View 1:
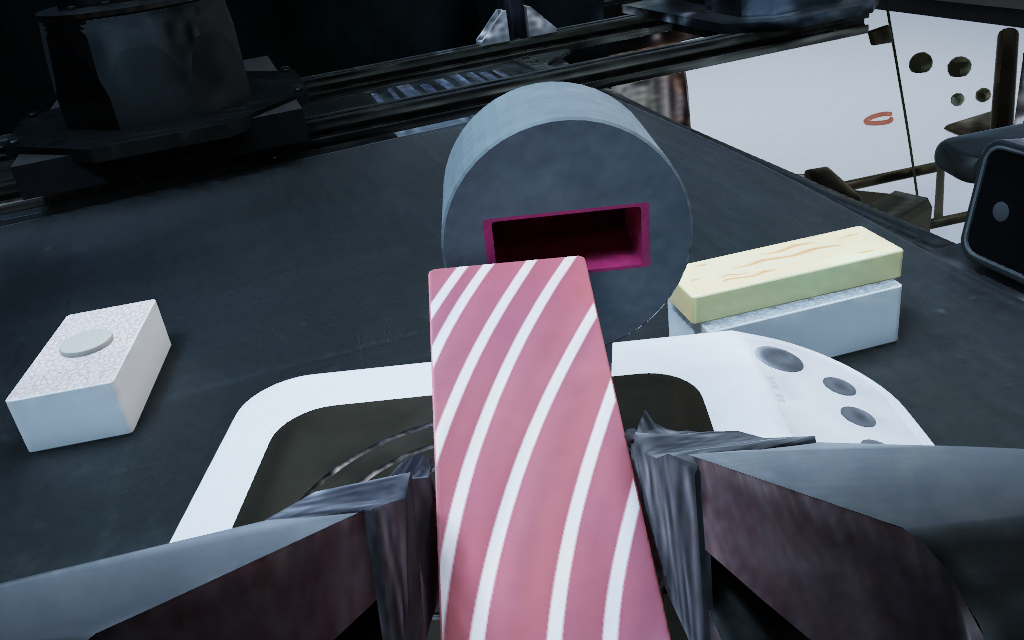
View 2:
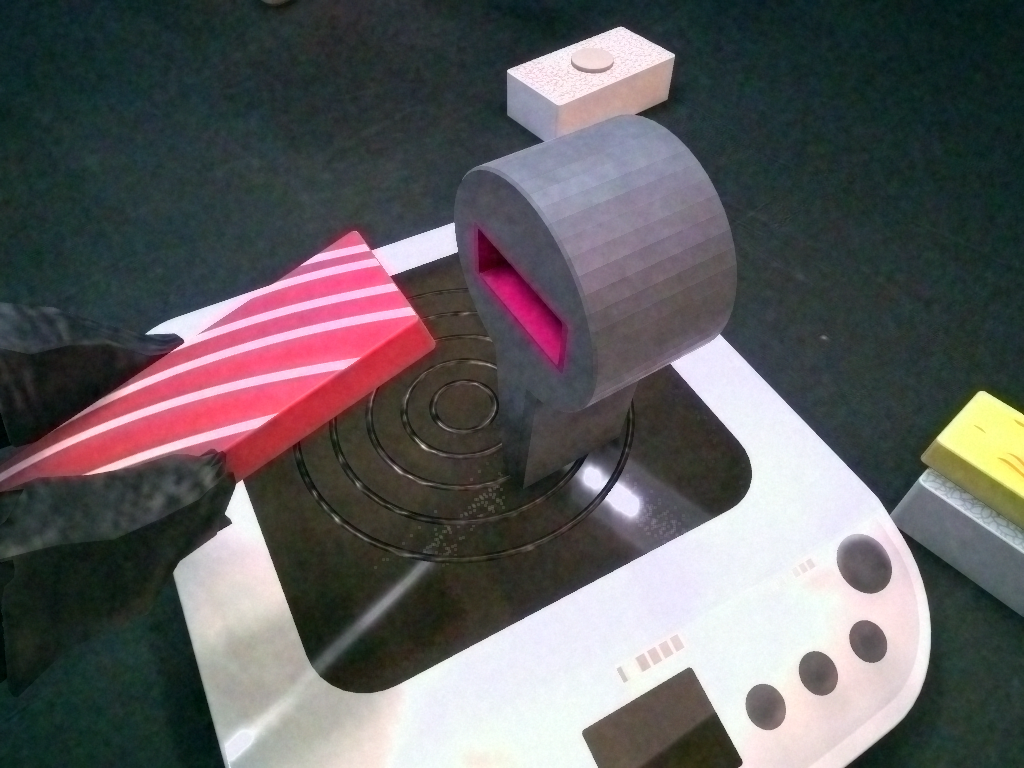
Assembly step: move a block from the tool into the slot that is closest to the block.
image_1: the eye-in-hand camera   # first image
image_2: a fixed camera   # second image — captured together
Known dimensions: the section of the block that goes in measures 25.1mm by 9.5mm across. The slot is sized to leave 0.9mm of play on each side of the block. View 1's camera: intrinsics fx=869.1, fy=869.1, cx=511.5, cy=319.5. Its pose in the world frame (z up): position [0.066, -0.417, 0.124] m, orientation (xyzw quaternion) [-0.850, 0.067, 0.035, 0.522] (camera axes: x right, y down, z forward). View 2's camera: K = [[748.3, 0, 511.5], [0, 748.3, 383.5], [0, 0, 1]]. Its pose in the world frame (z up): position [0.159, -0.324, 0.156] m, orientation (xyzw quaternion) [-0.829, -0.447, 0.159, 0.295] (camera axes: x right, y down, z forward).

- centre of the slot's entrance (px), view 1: [568, 243]
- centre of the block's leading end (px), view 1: [507, 282]
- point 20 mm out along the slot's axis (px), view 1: [582, 289]
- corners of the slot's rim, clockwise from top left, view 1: [491, 222], [640, 206], [642, 264], [497, 279]
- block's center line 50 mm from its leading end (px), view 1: [542, 550]
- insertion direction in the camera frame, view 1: [-0.06, -0.45, 0.89]
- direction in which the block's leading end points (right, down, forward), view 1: [-0.09, -0.68, 0.72]
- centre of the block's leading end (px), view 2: [397, 285]
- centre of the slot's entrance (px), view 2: [517, 296]
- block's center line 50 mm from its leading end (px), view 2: [152, 451]
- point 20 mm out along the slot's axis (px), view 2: [416, 340]
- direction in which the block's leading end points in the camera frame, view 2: [0.81, -0.57, 0.10]
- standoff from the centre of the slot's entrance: 17.5 mm
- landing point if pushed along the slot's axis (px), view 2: [482, 250]
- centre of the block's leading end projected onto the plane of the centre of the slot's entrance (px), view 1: [502, 242]

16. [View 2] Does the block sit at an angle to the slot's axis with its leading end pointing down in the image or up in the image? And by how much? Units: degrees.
up, 11°

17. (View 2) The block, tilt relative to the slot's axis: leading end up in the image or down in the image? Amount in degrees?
up, 11°

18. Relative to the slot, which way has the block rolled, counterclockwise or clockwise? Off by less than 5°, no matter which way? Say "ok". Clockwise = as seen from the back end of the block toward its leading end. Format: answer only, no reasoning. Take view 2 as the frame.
ok

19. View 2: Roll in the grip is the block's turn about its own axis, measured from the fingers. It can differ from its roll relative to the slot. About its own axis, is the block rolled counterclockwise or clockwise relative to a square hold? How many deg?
clockwise, 3°

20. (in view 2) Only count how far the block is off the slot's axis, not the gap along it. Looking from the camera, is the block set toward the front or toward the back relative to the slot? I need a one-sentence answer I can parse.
It is set toward the back.

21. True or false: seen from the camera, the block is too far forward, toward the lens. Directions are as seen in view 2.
False

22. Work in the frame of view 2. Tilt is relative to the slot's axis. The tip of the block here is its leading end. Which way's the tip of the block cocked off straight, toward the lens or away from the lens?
Toward

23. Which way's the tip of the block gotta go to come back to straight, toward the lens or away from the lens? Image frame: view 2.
Away
